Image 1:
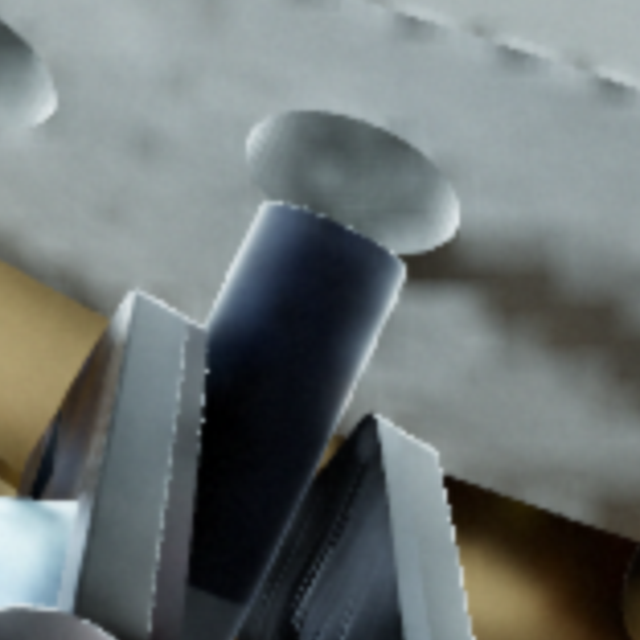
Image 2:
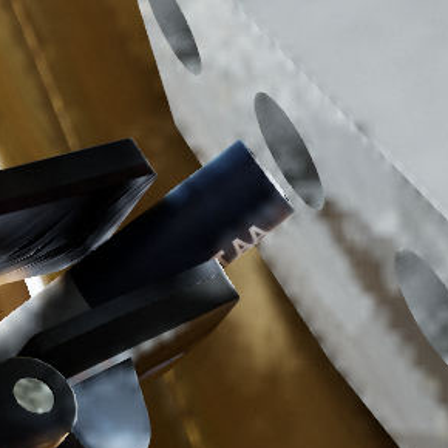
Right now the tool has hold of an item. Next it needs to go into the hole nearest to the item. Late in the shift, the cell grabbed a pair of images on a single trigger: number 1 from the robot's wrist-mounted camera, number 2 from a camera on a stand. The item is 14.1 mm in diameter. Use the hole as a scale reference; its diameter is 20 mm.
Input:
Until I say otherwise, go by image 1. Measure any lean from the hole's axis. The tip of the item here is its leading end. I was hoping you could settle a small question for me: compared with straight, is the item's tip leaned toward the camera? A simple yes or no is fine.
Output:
Yes
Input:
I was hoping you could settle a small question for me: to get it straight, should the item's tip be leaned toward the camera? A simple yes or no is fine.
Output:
No
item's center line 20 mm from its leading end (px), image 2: (164, 255)
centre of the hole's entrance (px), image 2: (288, 151)
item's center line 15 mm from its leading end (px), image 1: (263, 389)
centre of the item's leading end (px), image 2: (269, 174)
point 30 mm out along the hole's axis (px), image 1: (218, 489)
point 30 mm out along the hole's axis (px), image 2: (111, 246)
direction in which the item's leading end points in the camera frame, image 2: [0.79, -0.61, 0.00]
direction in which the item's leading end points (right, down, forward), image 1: [0.43, -0.89, 0.15]
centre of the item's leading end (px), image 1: (336, 234)
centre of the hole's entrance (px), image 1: (351, 186)
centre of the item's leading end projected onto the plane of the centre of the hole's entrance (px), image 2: (291, 162)
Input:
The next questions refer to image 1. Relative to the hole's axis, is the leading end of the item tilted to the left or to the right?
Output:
right
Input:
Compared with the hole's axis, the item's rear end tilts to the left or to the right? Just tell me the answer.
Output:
left
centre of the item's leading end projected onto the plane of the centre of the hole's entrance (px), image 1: (350, 201)
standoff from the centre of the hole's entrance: 0.0038 m
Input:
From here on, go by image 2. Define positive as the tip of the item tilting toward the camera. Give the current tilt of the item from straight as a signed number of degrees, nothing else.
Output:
16
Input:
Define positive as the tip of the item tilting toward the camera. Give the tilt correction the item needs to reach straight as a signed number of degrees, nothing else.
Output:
-16
